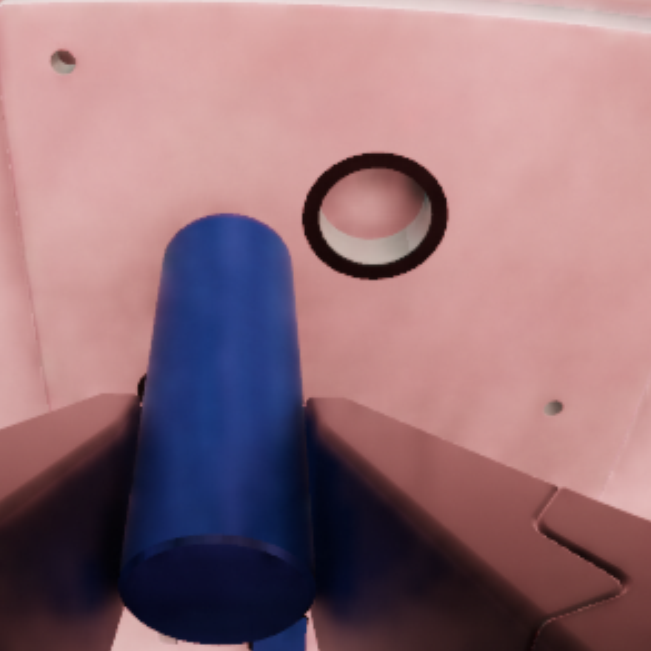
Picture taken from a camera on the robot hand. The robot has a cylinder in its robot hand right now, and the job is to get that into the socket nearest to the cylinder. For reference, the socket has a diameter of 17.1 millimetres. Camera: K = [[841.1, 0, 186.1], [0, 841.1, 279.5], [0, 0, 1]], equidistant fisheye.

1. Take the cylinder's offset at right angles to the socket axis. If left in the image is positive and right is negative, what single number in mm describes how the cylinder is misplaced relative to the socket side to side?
+20.4 mm
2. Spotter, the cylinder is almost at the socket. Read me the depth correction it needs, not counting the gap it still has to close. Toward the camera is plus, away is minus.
-5.8 mm
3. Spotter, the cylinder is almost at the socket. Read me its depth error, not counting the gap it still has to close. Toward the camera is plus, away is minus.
+5.8 mm
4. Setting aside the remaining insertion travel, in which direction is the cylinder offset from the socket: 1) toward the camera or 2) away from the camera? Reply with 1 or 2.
1
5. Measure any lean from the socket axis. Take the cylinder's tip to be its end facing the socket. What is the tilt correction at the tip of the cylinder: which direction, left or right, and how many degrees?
Right, 3°
